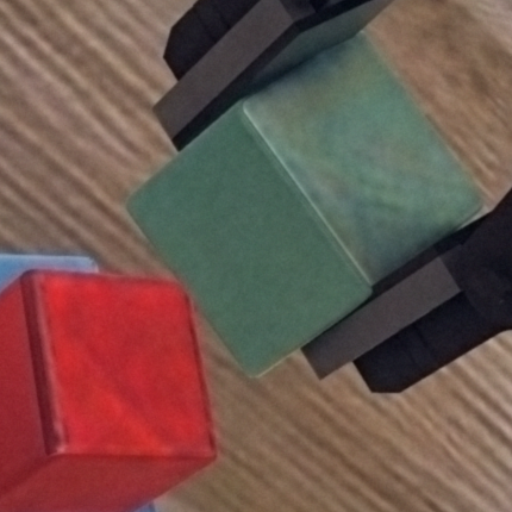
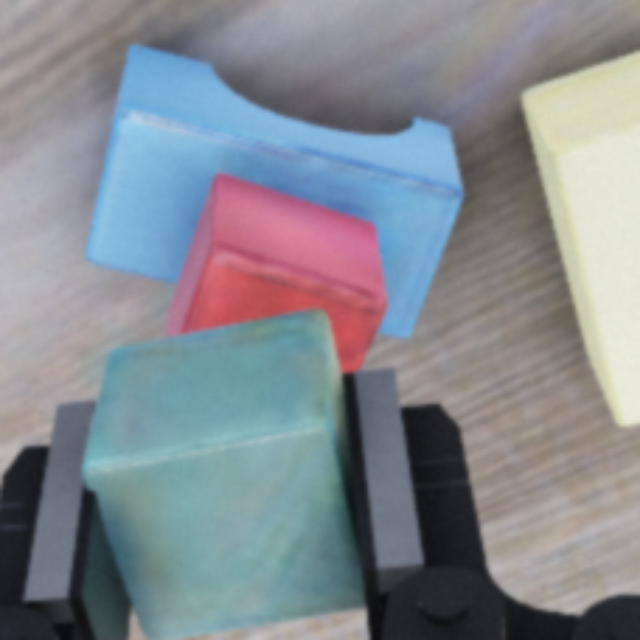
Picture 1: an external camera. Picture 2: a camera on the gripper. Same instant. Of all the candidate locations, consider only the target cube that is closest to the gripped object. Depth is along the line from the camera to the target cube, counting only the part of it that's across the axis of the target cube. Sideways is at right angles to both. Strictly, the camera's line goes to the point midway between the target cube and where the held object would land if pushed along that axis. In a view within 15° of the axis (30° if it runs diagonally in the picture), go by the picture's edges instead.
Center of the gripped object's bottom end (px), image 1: [245, 249]
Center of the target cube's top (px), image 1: [129, 361]
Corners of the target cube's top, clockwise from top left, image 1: [31, 261], [192, 278], [225, 460], [60, 452]
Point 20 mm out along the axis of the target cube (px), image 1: [204, 308]
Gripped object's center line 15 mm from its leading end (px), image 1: [307, 203]
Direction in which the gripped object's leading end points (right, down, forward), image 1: [-0.58, 0.38, 0.72]
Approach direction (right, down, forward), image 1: [-0.58, 0.36, 0.73]
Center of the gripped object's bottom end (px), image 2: [239, 415]
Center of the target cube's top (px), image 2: [270, 355]
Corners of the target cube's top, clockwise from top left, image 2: [210, 248], [393, 307], [324, 450], [154, 400]
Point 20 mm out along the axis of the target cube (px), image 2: [273, 425]
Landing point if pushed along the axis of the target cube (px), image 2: [239, 321]
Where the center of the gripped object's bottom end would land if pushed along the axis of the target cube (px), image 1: [145, 322]
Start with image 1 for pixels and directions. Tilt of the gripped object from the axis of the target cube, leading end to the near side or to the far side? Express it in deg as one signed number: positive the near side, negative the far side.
0.5
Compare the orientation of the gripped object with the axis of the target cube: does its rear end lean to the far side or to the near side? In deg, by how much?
Far side, 0.5°
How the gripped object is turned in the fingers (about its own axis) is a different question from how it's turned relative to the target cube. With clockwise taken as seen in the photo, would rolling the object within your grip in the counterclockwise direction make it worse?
Yes
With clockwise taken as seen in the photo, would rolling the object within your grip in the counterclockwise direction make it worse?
Yes
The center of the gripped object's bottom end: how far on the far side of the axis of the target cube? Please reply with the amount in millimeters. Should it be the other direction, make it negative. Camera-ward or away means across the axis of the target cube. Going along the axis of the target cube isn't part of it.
7.0
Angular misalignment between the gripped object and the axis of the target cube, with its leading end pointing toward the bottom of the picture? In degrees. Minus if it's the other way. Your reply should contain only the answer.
0.9
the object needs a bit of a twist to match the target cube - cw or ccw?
cw
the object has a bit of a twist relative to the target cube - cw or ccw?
ccw
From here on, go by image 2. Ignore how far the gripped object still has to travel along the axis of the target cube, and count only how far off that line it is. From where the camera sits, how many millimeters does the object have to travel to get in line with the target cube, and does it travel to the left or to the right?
4.8 mm, to the right
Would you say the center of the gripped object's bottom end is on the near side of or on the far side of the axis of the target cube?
Near side
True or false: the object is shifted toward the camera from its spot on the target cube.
True
